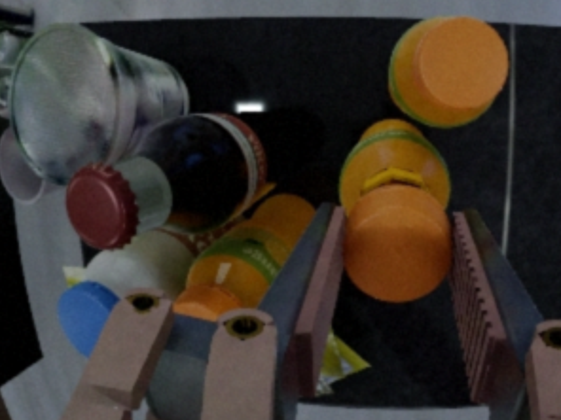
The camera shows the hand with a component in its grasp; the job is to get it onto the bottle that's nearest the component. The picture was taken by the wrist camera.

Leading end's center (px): [397, 233]
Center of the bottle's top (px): [396, 213]
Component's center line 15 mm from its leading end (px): [397, 254]
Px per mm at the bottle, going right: 3.1
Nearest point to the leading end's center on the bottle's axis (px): [396, 221]
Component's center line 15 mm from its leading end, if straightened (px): [398, 250]
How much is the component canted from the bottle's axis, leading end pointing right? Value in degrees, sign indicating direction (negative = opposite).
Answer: 1.1
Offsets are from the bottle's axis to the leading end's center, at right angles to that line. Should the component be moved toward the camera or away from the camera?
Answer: toward the camera
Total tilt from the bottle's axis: 5.1°
